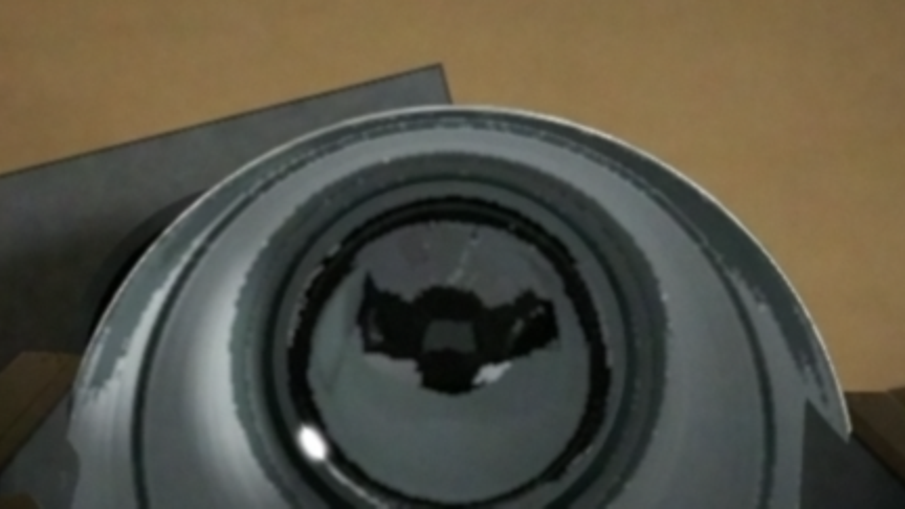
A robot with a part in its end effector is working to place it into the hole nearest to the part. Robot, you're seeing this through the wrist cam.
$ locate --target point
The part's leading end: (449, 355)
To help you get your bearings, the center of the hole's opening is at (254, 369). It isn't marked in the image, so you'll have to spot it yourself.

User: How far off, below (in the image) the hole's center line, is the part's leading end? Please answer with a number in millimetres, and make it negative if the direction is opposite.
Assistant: -0.5
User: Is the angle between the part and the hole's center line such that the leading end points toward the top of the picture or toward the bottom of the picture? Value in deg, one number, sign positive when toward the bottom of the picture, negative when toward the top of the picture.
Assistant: -11.6
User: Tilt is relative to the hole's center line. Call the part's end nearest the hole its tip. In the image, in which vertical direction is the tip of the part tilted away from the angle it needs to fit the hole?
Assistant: Up
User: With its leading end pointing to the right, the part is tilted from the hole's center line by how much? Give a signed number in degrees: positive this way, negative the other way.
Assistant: -1.2
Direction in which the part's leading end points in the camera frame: [-0.01, 0.01, 1.00]
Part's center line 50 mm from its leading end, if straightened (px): (443, 323)
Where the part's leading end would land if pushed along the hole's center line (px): (451, 365)
